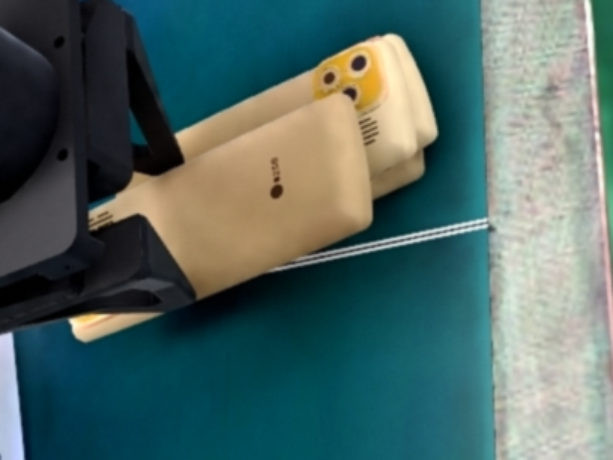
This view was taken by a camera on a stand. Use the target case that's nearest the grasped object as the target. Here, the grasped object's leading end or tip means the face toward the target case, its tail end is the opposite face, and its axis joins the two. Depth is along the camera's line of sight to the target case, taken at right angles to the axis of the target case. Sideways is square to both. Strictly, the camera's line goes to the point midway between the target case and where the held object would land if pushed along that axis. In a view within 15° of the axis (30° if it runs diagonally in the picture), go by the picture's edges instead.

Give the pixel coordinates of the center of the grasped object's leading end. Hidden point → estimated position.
(212, 223)

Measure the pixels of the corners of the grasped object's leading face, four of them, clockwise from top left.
(72, 222), (353, 88), (378, 224), (77, 351)

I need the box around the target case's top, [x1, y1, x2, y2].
[112, 33, 401, 269]

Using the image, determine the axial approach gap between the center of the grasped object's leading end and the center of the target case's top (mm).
8.0

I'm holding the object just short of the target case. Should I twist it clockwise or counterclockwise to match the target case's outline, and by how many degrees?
Counterclockwise, 2 degrees.

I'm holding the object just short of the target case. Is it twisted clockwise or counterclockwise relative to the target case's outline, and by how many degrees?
Clockwise, 2 degrees.

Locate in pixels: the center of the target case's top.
(246, 153)

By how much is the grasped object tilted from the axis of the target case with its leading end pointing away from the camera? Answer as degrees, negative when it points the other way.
-1

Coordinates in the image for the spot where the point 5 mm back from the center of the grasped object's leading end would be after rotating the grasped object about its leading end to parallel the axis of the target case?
(204, 219)

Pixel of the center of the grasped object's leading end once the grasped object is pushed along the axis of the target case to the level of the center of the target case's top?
(225, 229)

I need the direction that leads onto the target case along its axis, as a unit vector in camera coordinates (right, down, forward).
[0.48, 0.39, 0.79]

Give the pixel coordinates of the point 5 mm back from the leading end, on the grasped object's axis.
(204, 219)

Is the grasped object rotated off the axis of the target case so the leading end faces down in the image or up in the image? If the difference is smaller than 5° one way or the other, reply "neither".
neither

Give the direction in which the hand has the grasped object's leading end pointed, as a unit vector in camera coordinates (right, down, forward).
[0.51, 0.37, 0.78]
